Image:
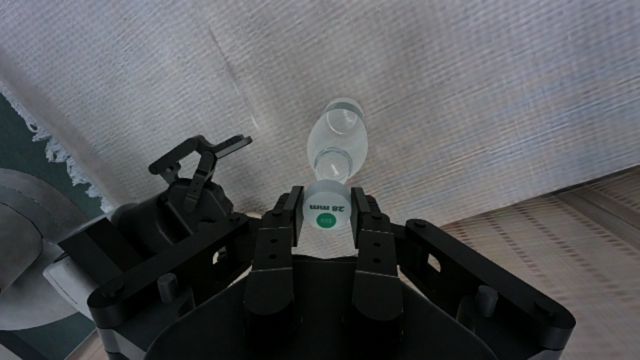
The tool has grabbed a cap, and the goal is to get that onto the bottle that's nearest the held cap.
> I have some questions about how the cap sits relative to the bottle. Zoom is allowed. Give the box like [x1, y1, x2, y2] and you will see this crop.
[270, 130, 370, 230]
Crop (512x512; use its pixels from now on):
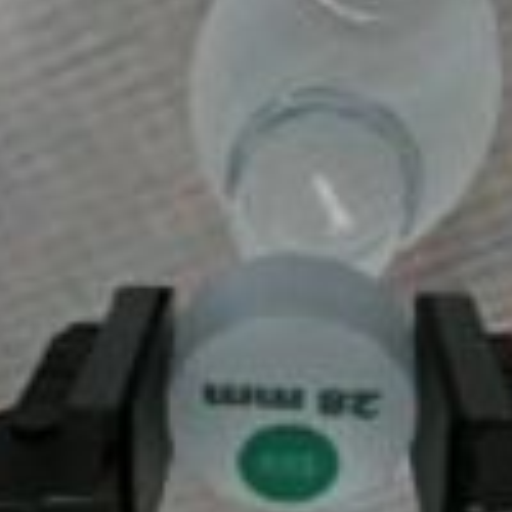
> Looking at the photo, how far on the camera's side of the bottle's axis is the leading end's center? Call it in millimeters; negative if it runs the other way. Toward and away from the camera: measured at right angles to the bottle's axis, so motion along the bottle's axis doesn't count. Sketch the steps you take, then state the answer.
Leading end at (292, 355), bottle at (315, 221)
Gap along the axis ≈ 33.9 mm
Pushed straight on, it lands at (314, 251)
Its miss has a component of 29.4 px away from the camera
Scale that way ≈ 6.08 px/mm
Offset = 29.4 / 6.08 = 4.8 mm
Answer: -4.8
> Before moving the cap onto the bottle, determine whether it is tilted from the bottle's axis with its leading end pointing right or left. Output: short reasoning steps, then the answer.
Leading end at (292, 355)
10 mm back along its center line: (291, 402)
If it were straight, that would be at (284, 393)
The difference has a component of 8.4 px right
At about 8.28 px/mm, that's 8.4 / 8.28 = 1.0 mm
Its back end leans asin(1.0 / 10) = 6° that way, so its leading end points left
Answer: Left
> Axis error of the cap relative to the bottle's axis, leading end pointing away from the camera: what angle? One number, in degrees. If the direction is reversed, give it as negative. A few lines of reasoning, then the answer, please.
Leading end at (292, 355)
10 mm back along its center line: (291, 402)
If it were straight, that would be at (284, 393)
The difference has a component of 7.5 px away from the camera
At about 7.18 px/mm, that's 7.5 / 7.18 = 1.0 mm
Its back end leans asin(1.0 / 10) = 6° that way, so its leading end points toward the camera
Answer: -6
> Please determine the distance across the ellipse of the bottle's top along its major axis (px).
173 px
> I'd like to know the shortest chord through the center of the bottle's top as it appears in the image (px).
160 px
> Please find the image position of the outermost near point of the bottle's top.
(332, 139)
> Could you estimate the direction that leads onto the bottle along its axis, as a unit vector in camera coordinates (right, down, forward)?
[0.12, -0.40, 0.91]
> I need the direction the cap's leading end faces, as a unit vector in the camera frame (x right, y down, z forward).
[0.04, -0.51, 0.86]
